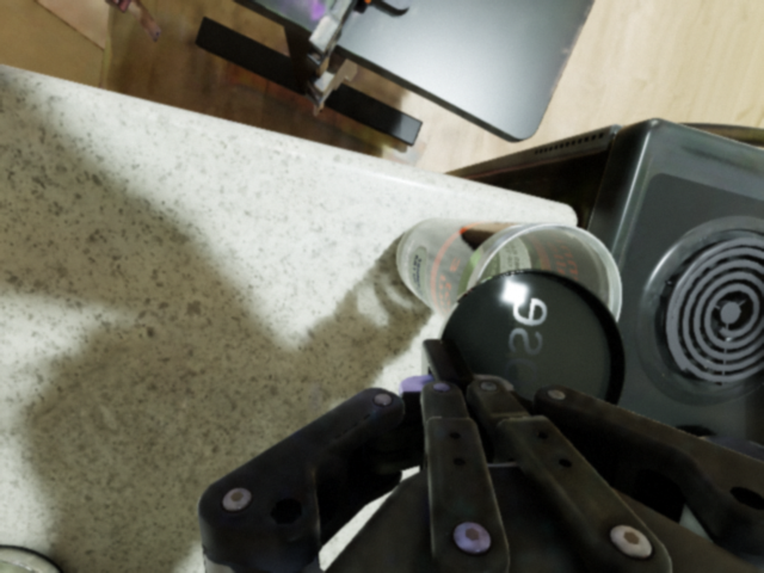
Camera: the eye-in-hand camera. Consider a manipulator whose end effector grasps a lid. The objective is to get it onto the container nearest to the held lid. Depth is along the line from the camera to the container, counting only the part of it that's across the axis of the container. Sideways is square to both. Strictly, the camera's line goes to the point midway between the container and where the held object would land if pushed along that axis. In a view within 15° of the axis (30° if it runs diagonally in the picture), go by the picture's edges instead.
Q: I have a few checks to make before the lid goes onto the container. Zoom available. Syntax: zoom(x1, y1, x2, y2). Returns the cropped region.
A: zoom(220, 100, 590, 470)
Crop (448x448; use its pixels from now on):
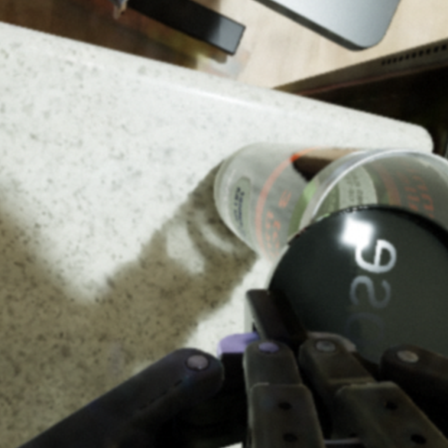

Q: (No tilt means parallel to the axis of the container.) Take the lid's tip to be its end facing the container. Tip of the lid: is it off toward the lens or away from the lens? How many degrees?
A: Away from the lens, 10°

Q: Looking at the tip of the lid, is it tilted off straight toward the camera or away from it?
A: Away

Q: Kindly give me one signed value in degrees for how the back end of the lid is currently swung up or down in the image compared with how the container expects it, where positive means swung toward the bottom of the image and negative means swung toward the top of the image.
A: -8°

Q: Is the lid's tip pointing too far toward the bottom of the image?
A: Yes

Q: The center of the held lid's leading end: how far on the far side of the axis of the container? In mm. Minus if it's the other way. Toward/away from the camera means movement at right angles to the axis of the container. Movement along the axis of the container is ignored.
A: -8

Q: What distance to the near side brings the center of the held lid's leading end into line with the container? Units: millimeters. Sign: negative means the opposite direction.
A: -8

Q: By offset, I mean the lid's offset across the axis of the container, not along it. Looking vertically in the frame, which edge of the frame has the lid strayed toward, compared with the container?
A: The bottom edge

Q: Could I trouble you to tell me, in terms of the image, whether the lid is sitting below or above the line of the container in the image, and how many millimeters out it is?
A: Below, 26 mm

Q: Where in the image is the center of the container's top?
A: (397, 249)

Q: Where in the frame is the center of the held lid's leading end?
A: (370, 317)

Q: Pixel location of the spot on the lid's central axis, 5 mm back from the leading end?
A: (376, 319)

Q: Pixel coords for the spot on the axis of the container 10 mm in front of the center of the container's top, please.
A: (412, 255)

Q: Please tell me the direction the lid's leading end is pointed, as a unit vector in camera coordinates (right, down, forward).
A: [-0.05, 0.02, 1.00]

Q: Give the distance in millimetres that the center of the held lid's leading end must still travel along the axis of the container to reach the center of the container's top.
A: 21 mm

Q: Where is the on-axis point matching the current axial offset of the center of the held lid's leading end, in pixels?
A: (429, 262)

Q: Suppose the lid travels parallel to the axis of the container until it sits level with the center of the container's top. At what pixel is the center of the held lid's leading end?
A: (344, 297)
